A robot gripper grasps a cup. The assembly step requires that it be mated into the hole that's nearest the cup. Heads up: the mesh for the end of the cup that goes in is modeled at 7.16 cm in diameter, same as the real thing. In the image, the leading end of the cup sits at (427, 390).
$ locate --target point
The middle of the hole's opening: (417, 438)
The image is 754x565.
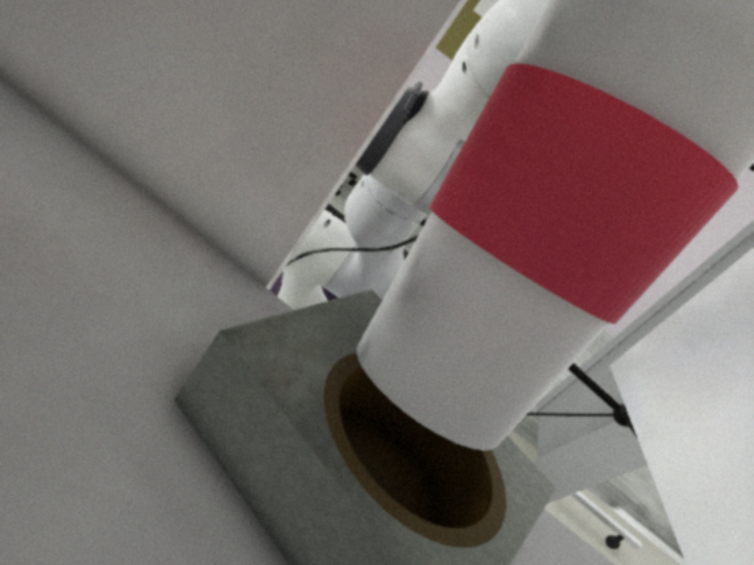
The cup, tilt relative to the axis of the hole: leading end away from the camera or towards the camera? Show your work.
If it were straight, the cup would be seen about 60° from end-on
It's seen about 71° from end-on
Its rear end leans 71 - 60 = 11° away from the camera, so its leading end points towards the camera
Final answer: towards

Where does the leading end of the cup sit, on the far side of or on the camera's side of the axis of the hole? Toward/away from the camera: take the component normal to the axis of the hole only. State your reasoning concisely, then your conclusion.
Leading end at (427, 390), hole at (417, 438)
Gap along the axis ≈ 14.6 mm
Pushed straight in, it lands at (405, 411)
Its miss has a component of 9.2 px away from the camera
Scale that way ≈ 1.35 px/mm
Offset = 9.2 / 1.35 = 6.8 mm
Final answer: far side

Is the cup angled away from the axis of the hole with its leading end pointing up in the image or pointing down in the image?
down
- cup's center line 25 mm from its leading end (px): (461, 342)
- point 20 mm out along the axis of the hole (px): (448, 408)
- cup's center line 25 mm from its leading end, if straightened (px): (466, 351)
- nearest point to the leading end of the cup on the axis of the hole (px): (440, 417)
